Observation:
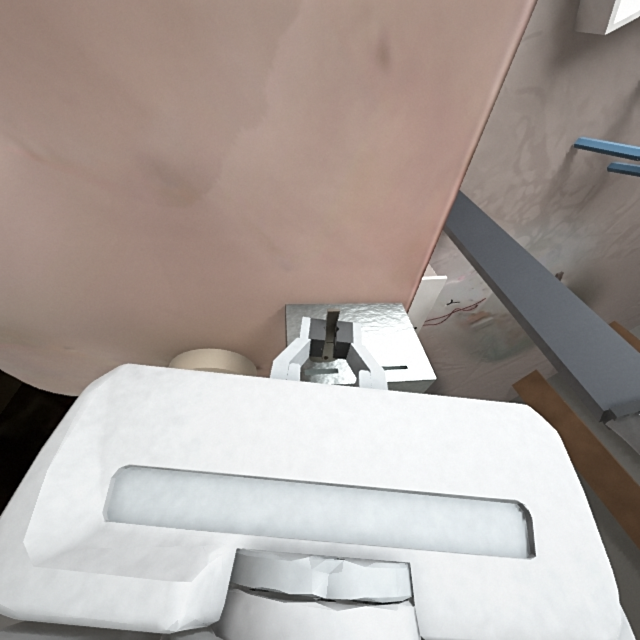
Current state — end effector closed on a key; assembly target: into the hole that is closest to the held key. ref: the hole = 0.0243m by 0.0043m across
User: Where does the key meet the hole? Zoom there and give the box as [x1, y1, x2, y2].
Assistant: [260, 280, 380, 400]
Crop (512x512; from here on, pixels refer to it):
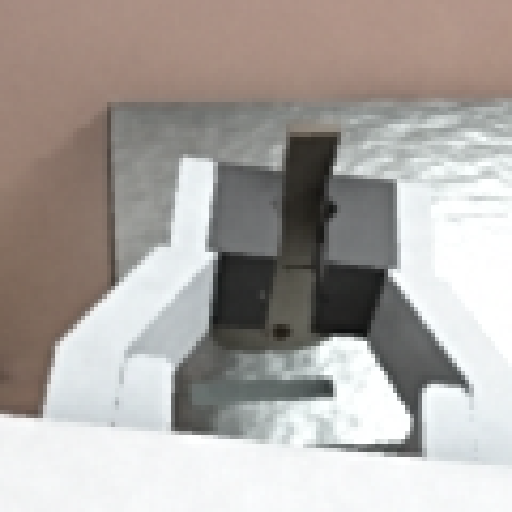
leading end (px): (272, 344)
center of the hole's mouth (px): (263, 390)
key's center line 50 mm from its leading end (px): (311, 148)
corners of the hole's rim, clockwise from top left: (189, 383), (332, 376), (336, 398), (191, 406)
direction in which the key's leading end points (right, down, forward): [-0.09, 0.65, 0.75]
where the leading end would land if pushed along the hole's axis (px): (271, 350)
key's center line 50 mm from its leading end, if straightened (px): (315, 145)
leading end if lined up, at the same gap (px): (264, 385)

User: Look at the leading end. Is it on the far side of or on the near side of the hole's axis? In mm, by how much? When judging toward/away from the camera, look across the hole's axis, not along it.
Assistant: far side, 8 mm

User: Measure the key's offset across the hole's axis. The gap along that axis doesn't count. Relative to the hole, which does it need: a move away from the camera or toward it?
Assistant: toward

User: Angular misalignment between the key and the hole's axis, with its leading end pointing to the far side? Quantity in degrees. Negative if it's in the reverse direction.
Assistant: 0.8

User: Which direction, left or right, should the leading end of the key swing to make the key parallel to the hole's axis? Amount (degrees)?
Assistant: left, 0.6 degrees

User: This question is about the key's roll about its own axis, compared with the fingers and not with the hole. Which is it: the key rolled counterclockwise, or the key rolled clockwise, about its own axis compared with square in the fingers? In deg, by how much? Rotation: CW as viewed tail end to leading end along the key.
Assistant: counterclockwise, 10.6 degrees
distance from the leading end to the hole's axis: 8 mm
